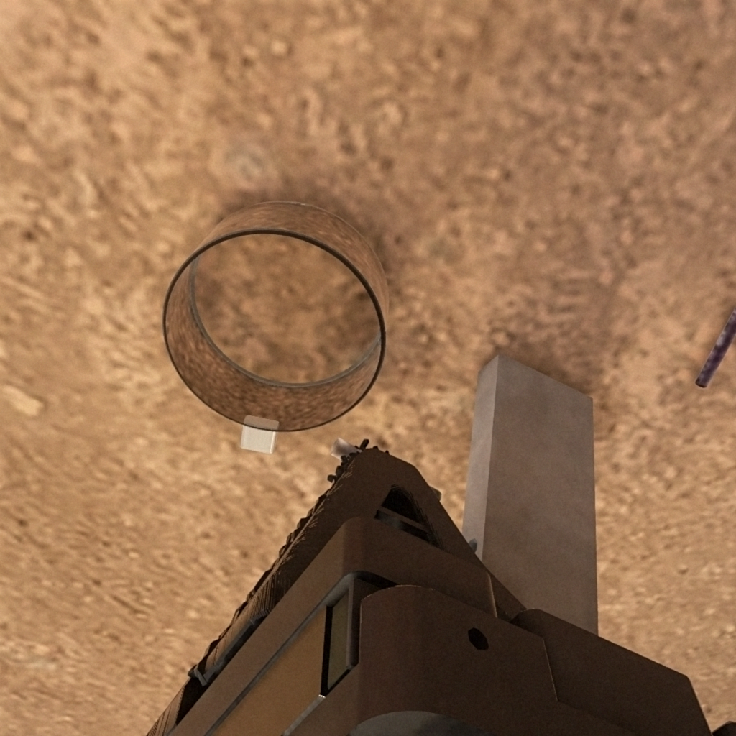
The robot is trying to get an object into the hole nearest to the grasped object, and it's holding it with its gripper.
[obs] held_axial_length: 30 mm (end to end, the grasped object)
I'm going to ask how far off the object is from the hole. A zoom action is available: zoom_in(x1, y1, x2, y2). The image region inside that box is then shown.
zoom_in(410, 460, 530, 580)
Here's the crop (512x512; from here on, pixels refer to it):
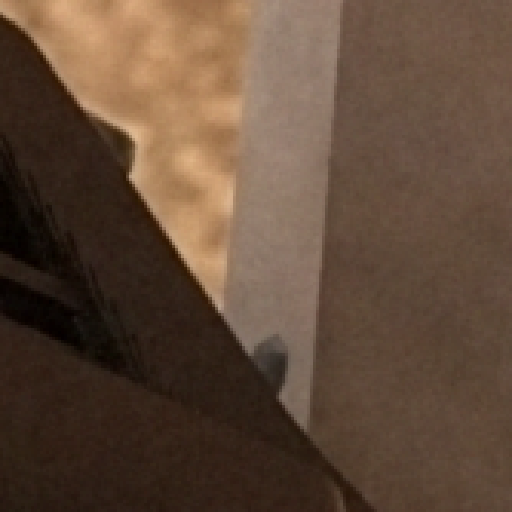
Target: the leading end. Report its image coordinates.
[117, 169]
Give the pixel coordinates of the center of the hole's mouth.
[263, 377]
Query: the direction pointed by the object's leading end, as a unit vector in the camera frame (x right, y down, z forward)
[0.85, 0.48, 0.23]
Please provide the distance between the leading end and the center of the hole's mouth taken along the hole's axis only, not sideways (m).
0.015 m
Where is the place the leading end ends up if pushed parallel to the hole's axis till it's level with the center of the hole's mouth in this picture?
[327, 256]
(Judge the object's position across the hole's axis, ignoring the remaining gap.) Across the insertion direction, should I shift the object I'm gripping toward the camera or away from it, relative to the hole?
I should shift it away from the camera.
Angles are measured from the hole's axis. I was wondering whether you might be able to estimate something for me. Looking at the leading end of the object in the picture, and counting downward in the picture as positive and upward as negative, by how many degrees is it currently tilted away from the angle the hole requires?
+5°
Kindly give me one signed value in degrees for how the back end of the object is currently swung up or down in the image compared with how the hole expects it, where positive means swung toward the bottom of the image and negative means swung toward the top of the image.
-5°
